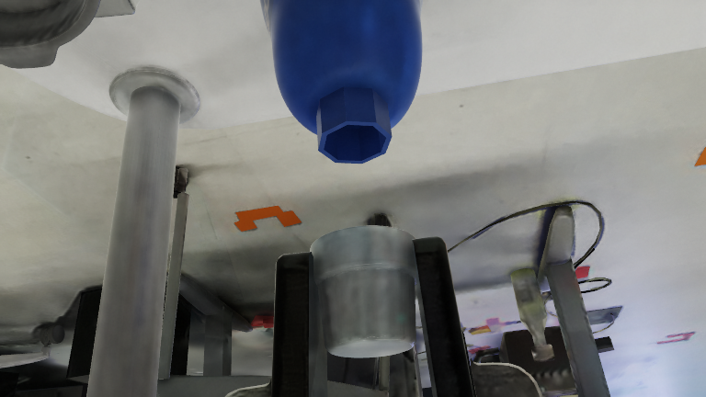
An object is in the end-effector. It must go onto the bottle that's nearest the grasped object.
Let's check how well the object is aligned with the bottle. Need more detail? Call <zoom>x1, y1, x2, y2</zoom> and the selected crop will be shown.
<zoom>240, 60, 570, 390</zoom>
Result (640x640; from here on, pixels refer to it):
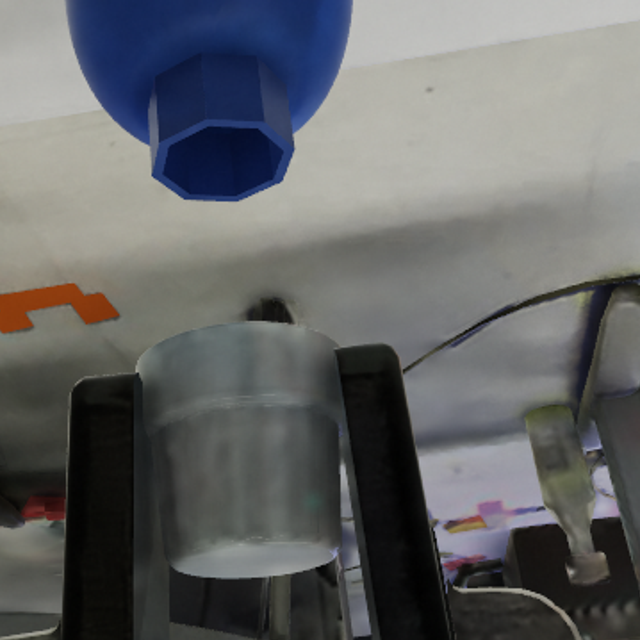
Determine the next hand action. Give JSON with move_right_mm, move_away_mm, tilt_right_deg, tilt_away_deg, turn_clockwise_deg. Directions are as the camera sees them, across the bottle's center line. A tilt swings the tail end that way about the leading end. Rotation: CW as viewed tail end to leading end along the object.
{"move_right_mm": 0.1, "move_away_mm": 1.7, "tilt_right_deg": 0, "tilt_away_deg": -3, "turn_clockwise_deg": 0}
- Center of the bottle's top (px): (222, 163)
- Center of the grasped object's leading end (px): (239, 361)
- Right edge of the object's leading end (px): (343, 353)
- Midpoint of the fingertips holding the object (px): (240, 395)
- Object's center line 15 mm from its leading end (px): (249, 485)
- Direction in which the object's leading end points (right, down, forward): [-0.07, -0.89, 0.45]
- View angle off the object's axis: 68 degrees
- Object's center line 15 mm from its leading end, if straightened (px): (250, 483)
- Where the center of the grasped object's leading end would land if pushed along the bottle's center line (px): (221, 155)
